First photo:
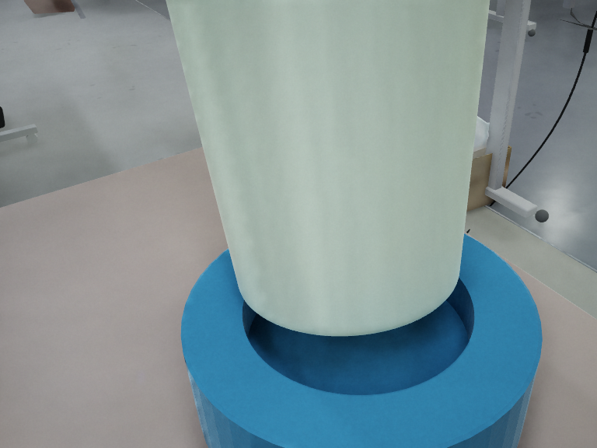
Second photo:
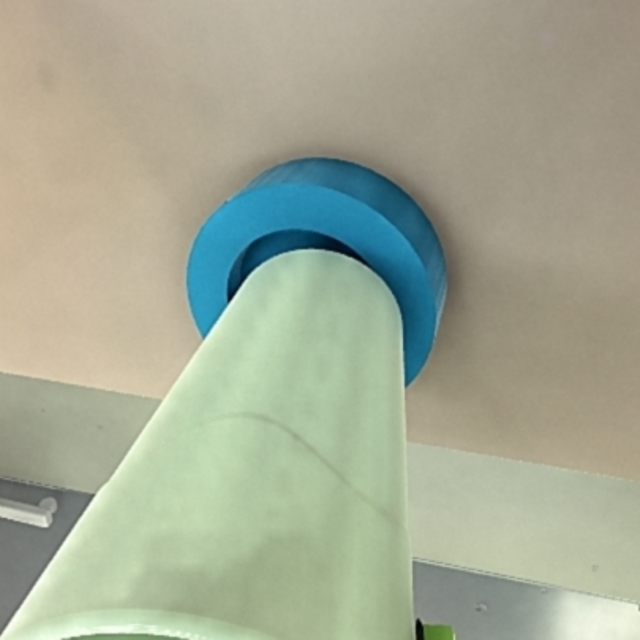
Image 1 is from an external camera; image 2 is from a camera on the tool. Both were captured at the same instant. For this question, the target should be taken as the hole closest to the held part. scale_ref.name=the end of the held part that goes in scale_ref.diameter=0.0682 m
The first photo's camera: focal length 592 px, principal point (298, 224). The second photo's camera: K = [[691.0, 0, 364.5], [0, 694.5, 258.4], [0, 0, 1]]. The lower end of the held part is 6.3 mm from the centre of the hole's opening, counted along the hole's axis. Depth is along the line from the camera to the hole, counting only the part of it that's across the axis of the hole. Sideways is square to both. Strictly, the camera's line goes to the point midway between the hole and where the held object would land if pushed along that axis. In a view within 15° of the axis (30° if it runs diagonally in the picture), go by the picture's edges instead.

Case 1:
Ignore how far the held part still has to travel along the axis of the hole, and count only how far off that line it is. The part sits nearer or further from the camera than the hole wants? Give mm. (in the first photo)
Further, 6.8 mm.

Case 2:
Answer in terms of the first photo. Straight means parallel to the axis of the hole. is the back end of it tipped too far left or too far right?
left

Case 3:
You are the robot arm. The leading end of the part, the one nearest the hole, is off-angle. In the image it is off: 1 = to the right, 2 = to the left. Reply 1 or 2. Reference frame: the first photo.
1

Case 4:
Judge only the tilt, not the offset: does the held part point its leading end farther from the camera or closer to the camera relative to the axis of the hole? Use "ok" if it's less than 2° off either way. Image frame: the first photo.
Closer

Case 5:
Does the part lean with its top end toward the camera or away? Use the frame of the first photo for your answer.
away
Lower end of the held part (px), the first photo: (347, 272)
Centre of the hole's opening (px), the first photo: (356, 303)
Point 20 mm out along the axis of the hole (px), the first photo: (355, 250)
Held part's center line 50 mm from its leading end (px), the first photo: (334, 114)
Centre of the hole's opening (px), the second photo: (306, 308)
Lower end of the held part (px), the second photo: (318, 322)
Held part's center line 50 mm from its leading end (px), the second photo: (295, 403)
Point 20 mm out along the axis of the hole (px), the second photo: (290, 333)
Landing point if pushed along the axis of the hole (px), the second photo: (322, 314)
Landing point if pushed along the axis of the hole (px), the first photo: (347, 288)
